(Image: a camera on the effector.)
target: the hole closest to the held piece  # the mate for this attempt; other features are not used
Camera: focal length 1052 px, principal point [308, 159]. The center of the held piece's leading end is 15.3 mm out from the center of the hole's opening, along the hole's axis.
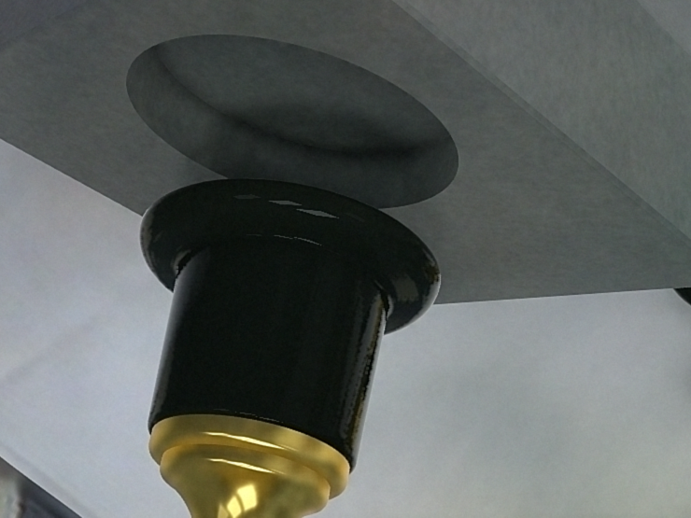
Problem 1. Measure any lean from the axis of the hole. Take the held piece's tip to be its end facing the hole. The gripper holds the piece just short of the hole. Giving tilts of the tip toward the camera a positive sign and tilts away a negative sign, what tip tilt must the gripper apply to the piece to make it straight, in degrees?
+8°

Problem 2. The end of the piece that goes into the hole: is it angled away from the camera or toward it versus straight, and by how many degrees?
Away from the camera, 8°

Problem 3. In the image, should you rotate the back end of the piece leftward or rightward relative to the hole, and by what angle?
Leftward, 4°

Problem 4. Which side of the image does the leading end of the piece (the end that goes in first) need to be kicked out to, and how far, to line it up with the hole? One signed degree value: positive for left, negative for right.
-4°

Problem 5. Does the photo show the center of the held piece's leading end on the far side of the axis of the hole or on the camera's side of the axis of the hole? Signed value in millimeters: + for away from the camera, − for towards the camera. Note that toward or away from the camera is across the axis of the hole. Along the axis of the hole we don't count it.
13.5

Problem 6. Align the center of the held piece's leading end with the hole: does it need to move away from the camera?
no

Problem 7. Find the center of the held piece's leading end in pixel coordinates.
[289, 260]

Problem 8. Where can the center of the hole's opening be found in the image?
[289, 132]

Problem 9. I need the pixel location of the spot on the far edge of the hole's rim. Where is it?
[274, 194]

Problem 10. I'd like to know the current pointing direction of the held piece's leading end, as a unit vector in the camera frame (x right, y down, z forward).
[0.17, -0.83, 0.54]

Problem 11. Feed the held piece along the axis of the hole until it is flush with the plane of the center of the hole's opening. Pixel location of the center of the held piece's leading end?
[312, 175]

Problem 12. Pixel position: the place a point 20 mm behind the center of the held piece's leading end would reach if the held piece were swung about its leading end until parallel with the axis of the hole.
[254, 381]
